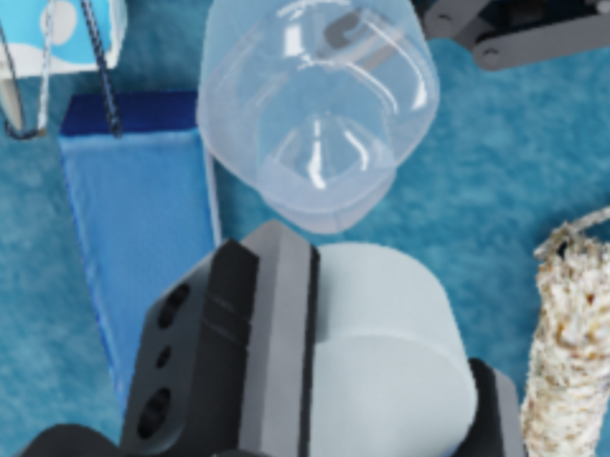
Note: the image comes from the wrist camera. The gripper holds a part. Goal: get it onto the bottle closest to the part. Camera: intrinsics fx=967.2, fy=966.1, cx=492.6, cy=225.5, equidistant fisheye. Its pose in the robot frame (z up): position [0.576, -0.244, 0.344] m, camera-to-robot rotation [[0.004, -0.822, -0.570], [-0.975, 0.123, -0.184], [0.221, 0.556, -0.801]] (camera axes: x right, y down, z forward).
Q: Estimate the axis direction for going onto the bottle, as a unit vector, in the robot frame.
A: [0.00, 0.00, -1.00]
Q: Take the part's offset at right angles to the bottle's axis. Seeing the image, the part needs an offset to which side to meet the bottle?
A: The right
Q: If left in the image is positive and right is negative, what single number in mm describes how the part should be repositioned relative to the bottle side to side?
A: -2 mm
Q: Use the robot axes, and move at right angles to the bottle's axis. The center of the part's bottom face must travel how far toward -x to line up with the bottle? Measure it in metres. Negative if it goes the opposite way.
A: 0.007
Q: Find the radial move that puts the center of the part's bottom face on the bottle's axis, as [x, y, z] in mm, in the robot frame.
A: [-7.4, -2.2, 0.0]
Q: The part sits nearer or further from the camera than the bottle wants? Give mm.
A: Nearer, 7 mm.
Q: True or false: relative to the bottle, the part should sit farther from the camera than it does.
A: True
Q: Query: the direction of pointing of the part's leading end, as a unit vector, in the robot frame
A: [0.01, 0.02, -1.00]
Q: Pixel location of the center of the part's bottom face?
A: (339, 337)
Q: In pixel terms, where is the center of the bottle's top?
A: (327, 176)
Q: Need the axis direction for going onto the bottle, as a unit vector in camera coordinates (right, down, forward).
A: [-0.22, -0.56, 0.80]
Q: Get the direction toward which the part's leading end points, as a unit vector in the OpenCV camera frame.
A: [-0.24, -0.57, 0.79]
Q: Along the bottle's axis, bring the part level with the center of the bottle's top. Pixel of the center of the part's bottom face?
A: (312, 145)
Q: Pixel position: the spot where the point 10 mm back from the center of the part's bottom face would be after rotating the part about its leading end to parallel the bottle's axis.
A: (347, 383)
